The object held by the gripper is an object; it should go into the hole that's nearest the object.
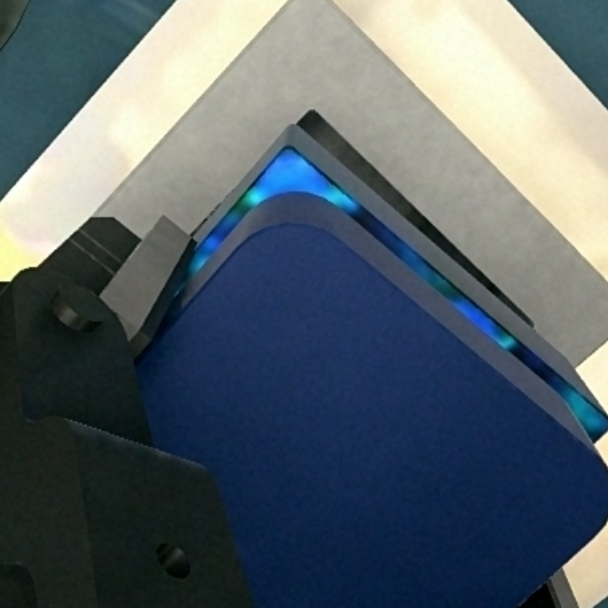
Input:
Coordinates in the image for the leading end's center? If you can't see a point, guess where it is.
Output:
(313,376)
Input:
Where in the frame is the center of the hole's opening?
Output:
(316,328)
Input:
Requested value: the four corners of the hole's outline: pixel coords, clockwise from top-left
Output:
(311,106), (536,325), (320,515), (96,332)
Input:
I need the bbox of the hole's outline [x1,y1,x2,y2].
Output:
[96, 106, 536, 515]
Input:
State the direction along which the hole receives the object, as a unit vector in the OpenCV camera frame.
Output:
[-0.01, -0.31, 0.95]
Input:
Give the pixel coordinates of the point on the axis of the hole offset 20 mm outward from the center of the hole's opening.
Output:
(315,371)
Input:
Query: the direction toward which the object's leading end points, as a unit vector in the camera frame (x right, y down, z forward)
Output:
[-0.02, -0.29, 0.96]
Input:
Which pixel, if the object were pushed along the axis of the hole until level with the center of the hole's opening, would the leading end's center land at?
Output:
(314,312)
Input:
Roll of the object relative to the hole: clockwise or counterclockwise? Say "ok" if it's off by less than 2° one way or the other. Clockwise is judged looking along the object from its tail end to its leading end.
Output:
Counterclockwise
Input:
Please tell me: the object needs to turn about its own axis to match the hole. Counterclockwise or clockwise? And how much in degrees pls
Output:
3° clockwise
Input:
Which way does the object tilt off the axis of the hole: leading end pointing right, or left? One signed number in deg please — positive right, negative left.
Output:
-1
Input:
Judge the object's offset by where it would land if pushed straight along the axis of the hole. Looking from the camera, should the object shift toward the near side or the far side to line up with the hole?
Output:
Far side
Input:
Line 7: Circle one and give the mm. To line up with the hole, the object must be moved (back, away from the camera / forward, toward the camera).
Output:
Back, away from the camera, 3.6 mm
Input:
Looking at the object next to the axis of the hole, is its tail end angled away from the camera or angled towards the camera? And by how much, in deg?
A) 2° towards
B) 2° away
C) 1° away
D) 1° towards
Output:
A
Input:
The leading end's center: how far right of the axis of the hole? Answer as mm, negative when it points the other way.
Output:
-0.4
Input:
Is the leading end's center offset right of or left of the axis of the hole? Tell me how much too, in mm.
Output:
0.4 mm left
